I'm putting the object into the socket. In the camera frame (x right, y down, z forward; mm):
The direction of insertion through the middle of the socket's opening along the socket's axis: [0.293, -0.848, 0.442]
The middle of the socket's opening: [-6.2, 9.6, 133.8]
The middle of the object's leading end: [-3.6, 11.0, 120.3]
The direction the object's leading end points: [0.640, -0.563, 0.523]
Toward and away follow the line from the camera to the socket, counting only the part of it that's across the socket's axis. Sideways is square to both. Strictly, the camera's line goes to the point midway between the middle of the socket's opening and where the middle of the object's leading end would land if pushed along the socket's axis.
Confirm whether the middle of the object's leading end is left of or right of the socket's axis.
Right
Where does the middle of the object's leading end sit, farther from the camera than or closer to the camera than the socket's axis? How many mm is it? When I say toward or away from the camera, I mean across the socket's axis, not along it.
12.0 mm closer
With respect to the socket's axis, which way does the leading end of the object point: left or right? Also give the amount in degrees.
25.0° right
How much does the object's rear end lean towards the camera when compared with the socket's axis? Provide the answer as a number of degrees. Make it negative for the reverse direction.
8.7
